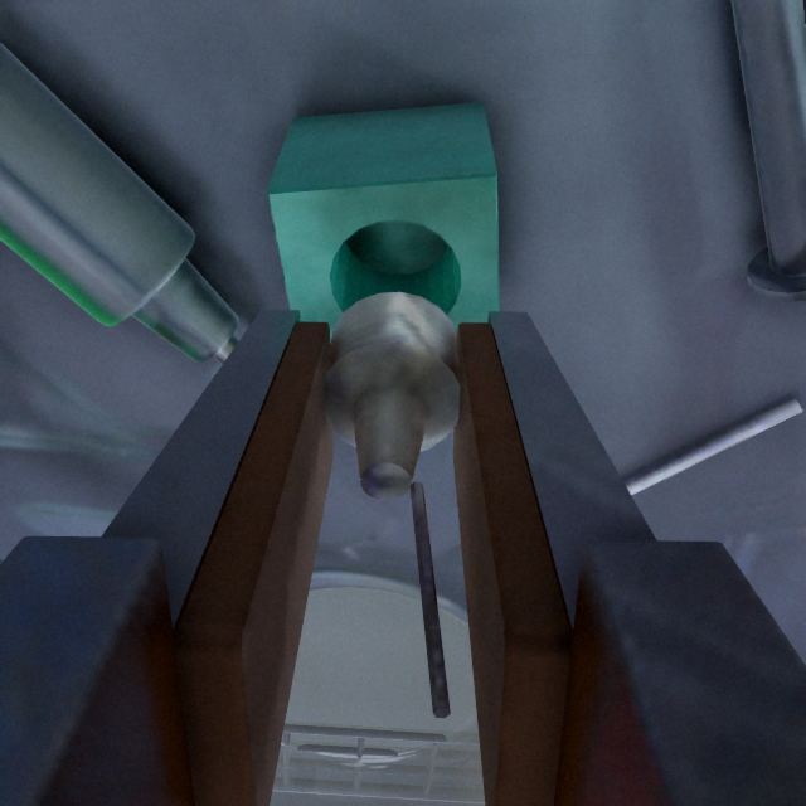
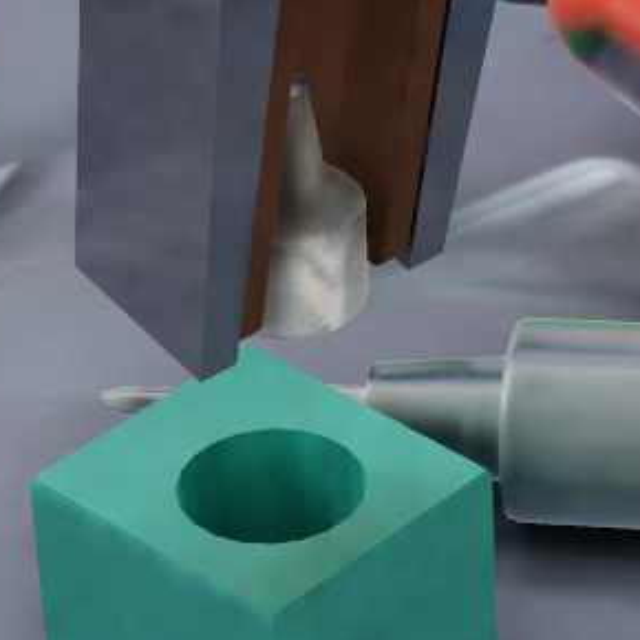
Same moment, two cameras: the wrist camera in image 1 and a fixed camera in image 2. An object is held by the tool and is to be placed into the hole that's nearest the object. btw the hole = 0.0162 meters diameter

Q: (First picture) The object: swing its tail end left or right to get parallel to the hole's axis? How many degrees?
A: 1° right
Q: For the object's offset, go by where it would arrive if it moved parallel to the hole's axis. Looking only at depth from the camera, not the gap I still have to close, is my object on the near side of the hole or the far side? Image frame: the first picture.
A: It's on the near side.
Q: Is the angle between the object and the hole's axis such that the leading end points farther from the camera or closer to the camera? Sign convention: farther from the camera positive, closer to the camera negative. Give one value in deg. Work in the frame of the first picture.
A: 0
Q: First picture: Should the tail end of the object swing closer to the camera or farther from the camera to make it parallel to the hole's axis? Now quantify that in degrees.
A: 0°
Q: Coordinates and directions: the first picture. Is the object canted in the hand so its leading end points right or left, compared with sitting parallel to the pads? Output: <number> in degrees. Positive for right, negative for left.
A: 1
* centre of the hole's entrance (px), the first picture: [395, 281]
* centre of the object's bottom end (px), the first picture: [395, 349]
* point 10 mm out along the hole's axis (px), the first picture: [393, 323]
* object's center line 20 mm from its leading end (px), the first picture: [385, 483]
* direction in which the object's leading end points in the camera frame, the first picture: [0.03, -0.59, 0.80]
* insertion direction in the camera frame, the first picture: [0.02, -0.60, 0.80]
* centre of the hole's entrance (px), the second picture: [271, 485]
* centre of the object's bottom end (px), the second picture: [288, 294]
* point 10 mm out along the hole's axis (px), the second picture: [265, 390]
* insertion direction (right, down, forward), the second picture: [0.03, 0.79, 0.61]
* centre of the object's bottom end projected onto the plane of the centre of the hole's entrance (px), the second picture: [301, 510]
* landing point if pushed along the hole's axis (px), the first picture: [399, 248]
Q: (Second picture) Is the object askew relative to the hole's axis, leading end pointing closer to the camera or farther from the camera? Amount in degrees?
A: 0°
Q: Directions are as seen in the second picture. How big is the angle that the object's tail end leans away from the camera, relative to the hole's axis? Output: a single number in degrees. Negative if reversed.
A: 0
